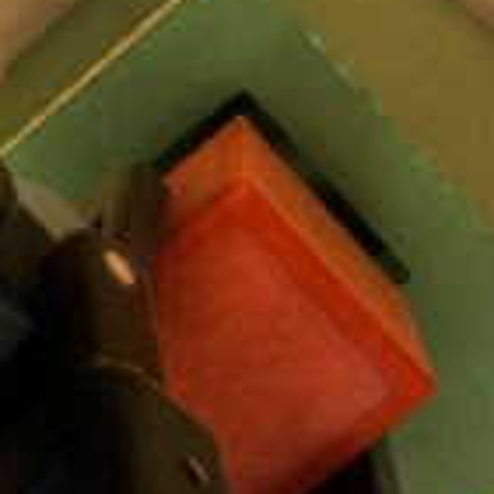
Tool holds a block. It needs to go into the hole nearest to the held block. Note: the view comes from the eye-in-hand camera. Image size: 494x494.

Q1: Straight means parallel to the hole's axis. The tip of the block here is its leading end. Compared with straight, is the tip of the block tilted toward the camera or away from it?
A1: The tip is tilted 11.8° away from the camera.
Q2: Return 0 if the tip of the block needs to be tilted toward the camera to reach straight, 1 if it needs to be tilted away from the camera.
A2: 0
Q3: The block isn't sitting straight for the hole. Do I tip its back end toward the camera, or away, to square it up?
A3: Away
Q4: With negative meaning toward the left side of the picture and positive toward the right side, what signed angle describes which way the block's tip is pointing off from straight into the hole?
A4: -10.5°
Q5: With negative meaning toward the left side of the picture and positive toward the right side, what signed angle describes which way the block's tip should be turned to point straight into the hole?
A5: +10.5°
